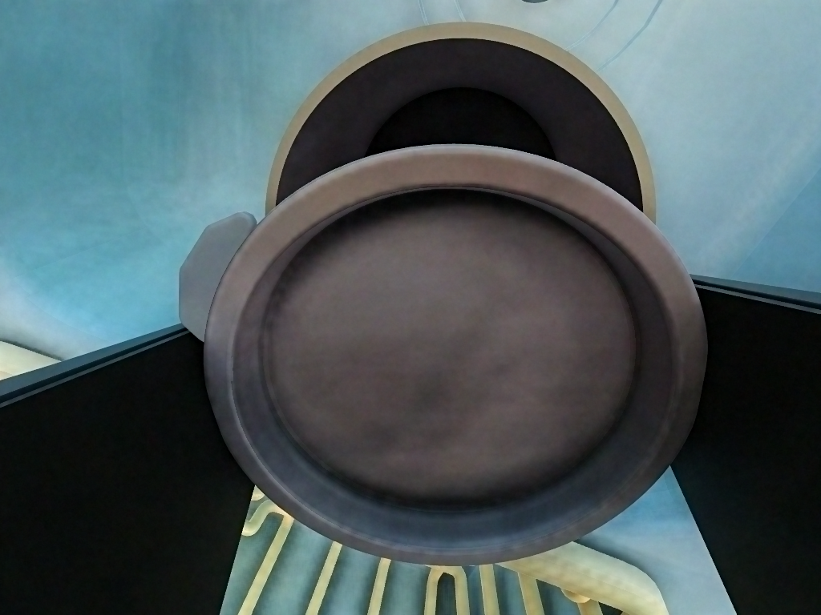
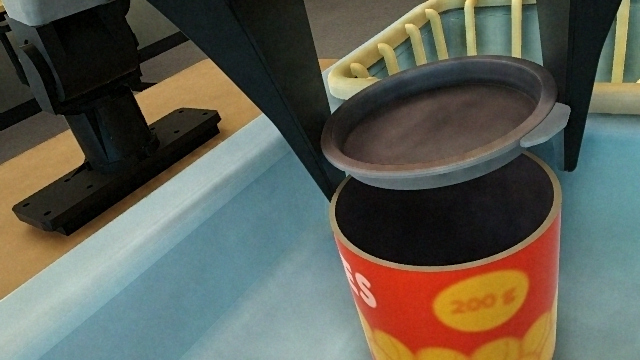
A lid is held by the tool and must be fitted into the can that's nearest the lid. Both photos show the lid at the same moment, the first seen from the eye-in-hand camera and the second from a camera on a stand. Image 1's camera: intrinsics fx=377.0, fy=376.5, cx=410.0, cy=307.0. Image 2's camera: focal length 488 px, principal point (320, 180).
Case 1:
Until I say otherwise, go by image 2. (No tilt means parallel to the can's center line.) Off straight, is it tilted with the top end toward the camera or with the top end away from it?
Top toward
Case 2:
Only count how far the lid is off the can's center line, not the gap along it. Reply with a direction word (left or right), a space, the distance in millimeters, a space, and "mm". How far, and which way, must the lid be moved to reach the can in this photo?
left 1.6 mm
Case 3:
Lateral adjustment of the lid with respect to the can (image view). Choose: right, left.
Left
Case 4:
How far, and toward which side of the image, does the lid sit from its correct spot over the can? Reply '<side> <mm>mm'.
right 1.6mm
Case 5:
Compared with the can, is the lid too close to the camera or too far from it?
Too far
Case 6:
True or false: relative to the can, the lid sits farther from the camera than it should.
True
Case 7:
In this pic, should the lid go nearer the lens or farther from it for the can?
Nearer
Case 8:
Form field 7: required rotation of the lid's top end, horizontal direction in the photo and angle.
Right, 5°
